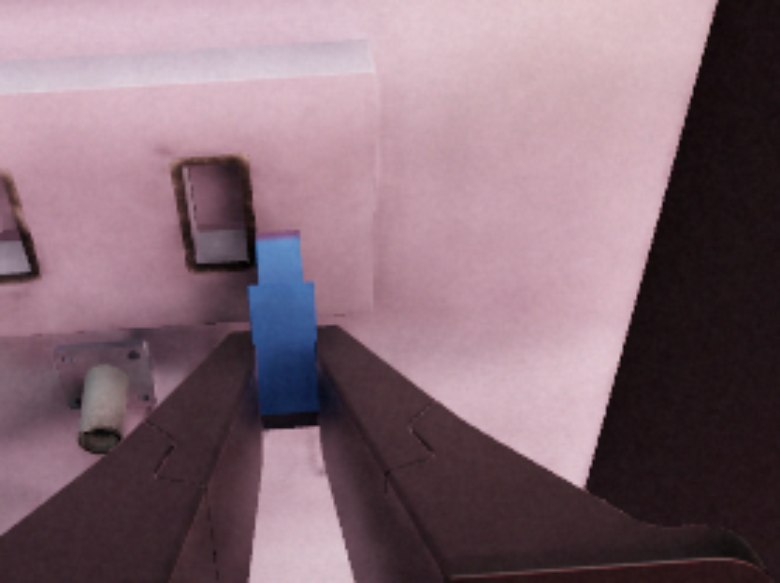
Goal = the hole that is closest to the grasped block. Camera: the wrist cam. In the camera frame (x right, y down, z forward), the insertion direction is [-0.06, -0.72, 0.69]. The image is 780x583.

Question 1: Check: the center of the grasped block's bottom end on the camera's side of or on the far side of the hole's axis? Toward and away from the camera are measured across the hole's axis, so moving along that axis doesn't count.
far side
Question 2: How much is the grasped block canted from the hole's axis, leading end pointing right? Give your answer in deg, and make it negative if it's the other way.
-1
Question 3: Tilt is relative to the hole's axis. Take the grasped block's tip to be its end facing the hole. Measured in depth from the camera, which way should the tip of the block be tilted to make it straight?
Away from the camera
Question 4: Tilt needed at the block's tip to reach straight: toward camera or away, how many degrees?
Away, 25°
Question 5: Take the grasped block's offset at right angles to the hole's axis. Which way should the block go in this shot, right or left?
It should go left.
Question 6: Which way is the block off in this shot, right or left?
It's off to the right.
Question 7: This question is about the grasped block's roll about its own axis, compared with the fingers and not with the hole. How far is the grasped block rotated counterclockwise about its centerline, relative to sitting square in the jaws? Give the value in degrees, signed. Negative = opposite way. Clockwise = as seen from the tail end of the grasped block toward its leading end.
+1
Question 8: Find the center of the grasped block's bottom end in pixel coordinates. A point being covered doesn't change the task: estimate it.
(279, 255)
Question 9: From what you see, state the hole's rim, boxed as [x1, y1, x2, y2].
[180, 163, 249, 266]
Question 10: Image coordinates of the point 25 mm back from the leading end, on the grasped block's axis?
(289, 411)
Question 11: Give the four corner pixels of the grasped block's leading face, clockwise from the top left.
(255, 232), (299, 229), (301, 275), (261, 278)
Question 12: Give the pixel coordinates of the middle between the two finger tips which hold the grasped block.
(291, 346)
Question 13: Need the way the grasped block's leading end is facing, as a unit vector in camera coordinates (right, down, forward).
[-0.07, -0.94, 0.32]
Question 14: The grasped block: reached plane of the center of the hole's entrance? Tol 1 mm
no
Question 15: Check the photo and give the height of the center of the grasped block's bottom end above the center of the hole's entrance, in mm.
7.6 mm
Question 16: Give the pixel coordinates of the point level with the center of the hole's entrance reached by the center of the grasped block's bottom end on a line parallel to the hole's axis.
(277, 223)
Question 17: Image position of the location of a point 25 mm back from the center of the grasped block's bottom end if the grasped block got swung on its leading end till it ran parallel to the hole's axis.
(286, 377)
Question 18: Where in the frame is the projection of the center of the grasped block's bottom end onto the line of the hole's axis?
(216, 249)
